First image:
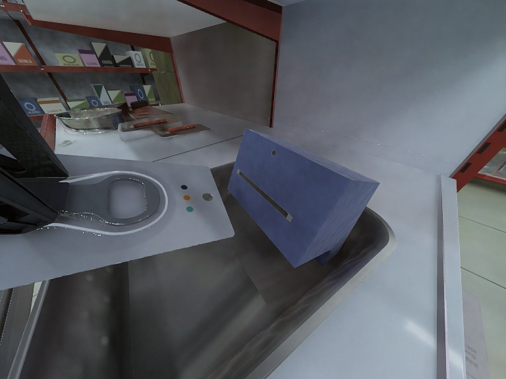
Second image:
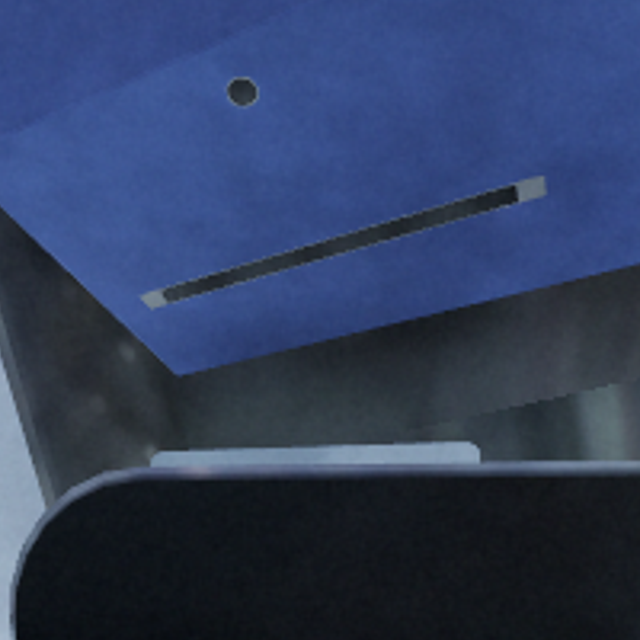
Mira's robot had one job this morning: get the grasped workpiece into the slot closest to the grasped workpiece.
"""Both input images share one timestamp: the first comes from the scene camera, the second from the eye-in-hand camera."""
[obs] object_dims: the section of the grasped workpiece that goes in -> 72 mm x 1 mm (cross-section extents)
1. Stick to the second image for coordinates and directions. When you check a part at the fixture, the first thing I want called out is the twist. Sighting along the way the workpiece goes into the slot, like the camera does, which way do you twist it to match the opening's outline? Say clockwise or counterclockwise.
counterclockwise

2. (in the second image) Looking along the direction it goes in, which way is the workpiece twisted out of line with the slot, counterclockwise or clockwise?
It's twisted 19° clockwise out of line.

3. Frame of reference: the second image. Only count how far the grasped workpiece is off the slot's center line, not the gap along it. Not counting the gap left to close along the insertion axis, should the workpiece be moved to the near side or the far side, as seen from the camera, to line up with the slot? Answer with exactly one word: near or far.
near

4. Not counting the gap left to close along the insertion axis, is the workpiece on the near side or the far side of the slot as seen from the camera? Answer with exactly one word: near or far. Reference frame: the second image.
far

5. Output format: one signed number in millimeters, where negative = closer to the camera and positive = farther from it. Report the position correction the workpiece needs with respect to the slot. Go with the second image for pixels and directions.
-11

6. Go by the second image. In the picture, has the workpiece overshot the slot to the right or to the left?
It has overshot to the left.

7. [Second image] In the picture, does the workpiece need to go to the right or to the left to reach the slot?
It needs to go to the right.

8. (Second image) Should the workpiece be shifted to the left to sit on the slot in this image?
No
